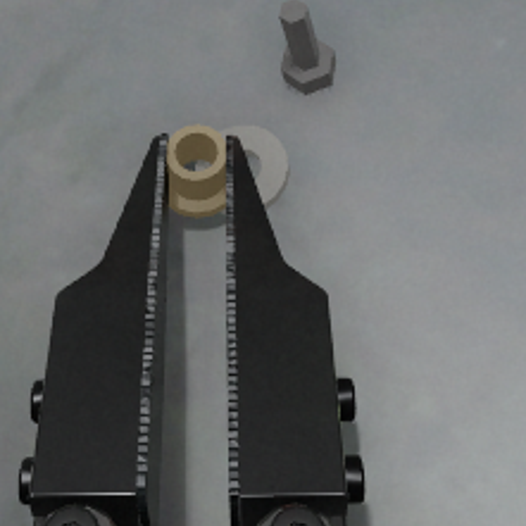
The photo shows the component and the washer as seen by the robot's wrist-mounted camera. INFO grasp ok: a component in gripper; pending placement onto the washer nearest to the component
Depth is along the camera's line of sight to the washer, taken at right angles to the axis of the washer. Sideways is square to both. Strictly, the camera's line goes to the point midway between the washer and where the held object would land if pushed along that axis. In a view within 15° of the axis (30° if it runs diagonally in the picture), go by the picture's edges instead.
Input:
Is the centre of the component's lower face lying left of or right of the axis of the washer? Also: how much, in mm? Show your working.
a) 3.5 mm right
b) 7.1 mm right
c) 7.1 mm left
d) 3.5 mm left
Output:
Lower end at [198, 178], washer at [240, 167]
Gap along the axis ≈ 2.0 mm
Pushed straight on, it lands at [201, 183]
Its miss has a component of 42.7 px left
Scale that way ≈ 5.98 px/mm
Offset = 42.7 / 5.98 = 7.1 mm
So: c
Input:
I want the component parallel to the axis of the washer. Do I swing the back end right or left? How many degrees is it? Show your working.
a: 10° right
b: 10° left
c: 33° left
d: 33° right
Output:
Lower end at [198, 178]
10 mm back along its center line: [196, 148]
If it were straight, that would be at [184, 150]
The difference has a component of 11.7 px right
At about 6.33 px/mm, that's 11.7 / 6.33 = 1.8 mm
Its back end leans asin(1.8 / 10) = 10° that way, so its lower end points left
So: b
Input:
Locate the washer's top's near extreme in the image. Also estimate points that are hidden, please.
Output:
[260, 207]
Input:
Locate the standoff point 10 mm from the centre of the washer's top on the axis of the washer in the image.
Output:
[228, 139]
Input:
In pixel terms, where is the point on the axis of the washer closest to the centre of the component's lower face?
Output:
[238, 162]
